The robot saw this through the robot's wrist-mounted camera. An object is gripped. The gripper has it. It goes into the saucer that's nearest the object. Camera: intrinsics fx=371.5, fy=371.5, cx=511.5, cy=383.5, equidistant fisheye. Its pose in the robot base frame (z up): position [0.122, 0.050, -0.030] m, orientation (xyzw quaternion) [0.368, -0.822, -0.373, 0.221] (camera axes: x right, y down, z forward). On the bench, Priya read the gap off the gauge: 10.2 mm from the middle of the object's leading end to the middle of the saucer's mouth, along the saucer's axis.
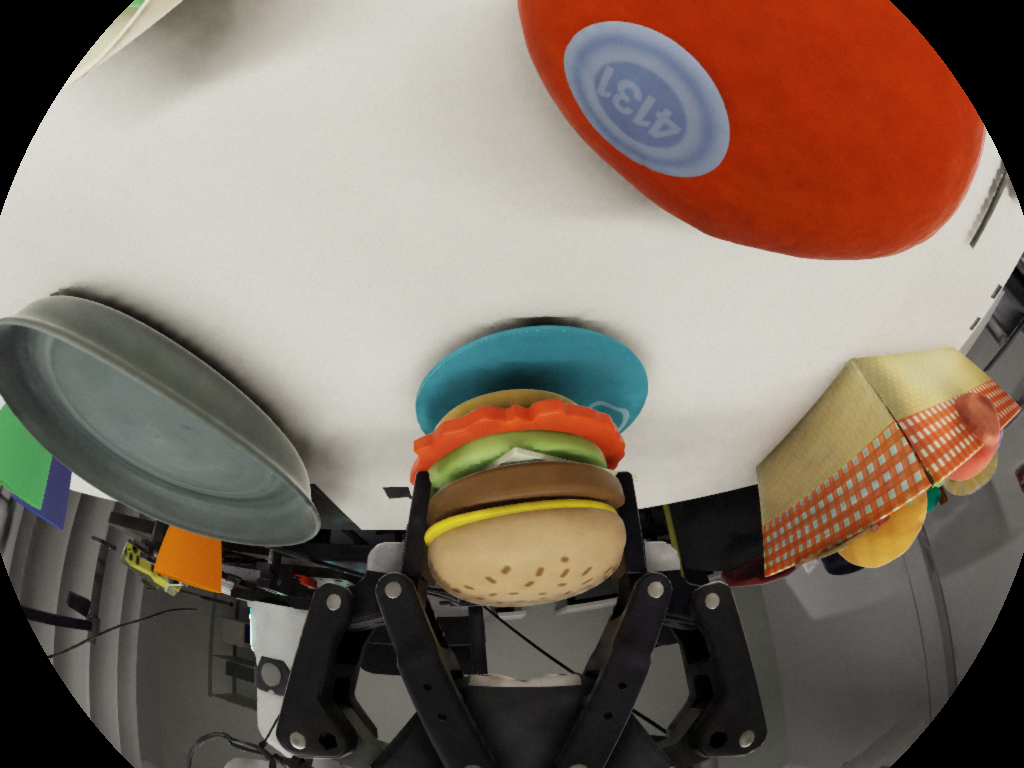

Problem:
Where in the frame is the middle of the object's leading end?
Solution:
(511, 433)

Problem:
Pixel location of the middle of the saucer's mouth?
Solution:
(536, 414)

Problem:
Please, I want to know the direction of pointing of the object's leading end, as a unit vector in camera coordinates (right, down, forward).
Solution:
[-0.11, -0.75, 0.65]

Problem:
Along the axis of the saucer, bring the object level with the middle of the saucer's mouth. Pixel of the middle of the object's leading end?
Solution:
(508, 412)

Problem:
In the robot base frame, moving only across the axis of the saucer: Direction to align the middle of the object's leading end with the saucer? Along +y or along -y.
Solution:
-y

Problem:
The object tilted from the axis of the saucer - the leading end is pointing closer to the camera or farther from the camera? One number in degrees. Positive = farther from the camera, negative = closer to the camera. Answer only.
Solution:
+1.8

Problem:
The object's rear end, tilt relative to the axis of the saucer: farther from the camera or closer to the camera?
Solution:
Closer

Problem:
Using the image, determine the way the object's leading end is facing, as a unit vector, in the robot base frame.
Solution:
[-0.01, 0.04, -1.00]

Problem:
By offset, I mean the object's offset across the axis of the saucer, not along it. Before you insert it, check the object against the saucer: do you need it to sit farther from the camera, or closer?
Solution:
Farther

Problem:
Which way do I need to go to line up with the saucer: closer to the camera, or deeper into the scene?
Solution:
Deeper into the scene.

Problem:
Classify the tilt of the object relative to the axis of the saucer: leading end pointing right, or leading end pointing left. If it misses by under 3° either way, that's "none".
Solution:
none

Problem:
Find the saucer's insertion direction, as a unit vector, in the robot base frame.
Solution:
[0.00, 0.00, -1.00]

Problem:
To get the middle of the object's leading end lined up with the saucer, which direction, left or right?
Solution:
Right

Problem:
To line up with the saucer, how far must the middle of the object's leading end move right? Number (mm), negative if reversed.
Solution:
+11.4
